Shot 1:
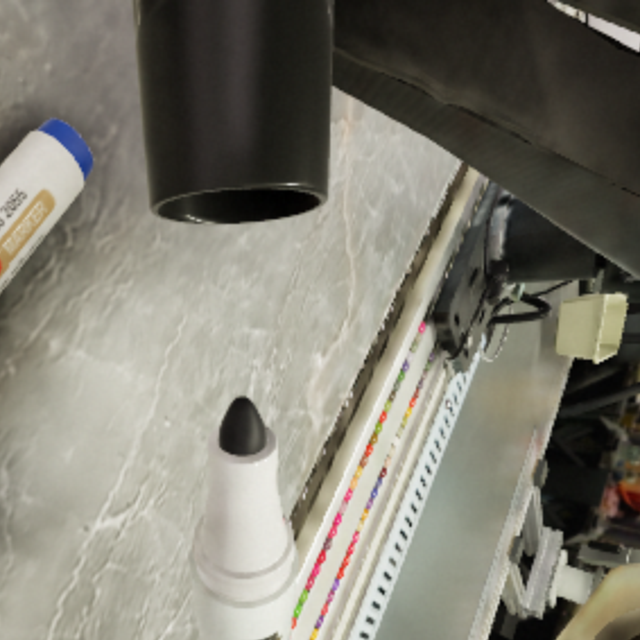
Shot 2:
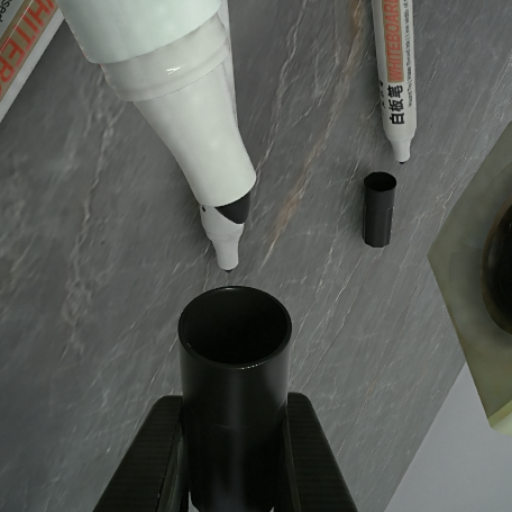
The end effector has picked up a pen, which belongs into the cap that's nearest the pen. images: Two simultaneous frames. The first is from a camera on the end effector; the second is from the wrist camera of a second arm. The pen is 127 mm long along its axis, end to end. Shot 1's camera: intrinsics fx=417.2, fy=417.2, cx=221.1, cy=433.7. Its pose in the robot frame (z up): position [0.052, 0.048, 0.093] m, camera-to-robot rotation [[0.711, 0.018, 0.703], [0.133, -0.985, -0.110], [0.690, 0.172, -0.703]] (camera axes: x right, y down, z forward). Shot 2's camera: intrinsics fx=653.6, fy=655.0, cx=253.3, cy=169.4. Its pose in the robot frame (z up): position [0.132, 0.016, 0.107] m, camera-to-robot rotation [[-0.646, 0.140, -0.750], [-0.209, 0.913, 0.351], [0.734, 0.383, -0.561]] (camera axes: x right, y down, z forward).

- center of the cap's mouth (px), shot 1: (237, 209)
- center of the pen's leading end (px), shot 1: (242, 397)
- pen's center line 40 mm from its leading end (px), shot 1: (244, 621)
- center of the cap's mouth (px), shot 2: (235, 323)
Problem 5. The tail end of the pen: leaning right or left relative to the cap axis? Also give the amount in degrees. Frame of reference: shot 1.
left, 1°
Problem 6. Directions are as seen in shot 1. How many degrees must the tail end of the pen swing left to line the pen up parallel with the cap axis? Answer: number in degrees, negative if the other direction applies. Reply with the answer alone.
-1
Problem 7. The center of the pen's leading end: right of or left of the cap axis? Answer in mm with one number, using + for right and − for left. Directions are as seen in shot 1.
-0.1
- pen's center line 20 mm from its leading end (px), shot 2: (170, 62)
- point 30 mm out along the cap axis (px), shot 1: (247, 537)
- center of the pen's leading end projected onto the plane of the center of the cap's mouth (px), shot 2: (241, 322)
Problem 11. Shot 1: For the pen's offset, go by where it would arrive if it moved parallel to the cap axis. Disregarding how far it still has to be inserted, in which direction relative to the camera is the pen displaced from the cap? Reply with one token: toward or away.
toward
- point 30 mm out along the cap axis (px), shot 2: (235, 101)
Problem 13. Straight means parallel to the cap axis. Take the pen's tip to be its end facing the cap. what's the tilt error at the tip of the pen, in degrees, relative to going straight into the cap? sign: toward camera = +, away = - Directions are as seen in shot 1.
+21°
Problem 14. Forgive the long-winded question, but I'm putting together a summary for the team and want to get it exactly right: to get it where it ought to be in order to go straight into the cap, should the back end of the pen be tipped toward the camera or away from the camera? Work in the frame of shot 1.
Toward
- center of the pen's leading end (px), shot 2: (242, 221)
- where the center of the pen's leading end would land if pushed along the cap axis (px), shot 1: (236, 207)
